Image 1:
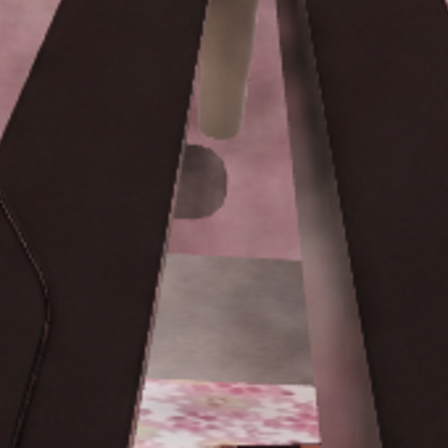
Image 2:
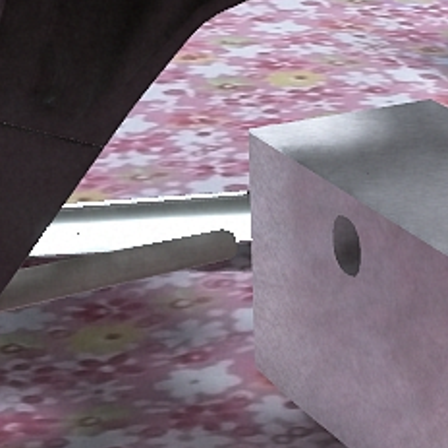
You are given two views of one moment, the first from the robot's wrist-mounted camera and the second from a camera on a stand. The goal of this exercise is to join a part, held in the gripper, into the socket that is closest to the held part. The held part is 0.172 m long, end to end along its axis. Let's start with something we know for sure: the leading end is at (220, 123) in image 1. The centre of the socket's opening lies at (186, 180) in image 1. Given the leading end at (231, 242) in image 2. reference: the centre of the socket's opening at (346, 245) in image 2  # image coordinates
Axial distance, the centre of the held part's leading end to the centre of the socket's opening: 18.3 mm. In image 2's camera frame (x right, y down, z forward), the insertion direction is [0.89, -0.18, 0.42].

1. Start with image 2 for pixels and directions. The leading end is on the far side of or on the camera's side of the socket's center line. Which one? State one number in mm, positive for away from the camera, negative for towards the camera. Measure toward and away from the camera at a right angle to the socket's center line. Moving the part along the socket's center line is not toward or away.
0.5
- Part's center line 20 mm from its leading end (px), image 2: (108, 269)
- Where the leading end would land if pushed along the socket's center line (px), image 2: (340, 222)
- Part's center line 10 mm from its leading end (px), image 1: (225, 69)
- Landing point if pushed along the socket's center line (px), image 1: (202, 209)
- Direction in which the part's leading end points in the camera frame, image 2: [0.87, -0.20, 0.46]
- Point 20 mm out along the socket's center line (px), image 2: (226, 269)
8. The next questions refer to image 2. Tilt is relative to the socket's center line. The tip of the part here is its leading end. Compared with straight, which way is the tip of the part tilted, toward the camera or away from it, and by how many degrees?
Away from the camera, 3°
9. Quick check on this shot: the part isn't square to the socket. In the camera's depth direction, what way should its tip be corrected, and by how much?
Toward the camera, 3°
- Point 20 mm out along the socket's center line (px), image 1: (203, 84)
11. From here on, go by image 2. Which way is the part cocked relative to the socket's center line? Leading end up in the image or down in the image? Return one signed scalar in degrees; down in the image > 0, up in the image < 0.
-1
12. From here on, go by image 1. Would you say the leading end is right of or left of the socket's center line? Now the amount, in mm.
2.3 mm right
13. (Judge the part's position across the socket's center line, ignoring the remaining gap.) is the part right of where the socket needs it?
yes
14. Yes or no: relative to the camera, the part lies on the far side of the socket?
No
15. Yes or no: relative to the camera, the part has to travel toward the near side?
No
